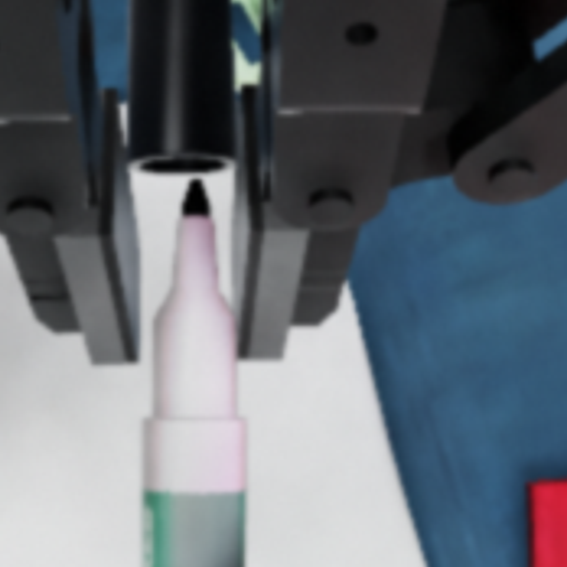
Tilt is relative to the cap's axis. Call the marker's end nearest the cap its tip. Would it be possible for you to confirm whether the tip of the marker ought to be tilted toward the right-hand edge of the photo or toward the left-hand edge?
It ought to be tilted toward the left-hand edge.
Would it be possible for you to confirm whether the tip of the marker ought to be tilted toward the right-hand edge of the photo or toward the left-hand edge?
It ought to be tilted toward the left-hand edge.
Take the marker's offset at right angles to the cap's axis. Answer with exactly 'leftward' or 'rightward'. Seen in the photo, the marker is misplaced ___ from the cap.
rightward
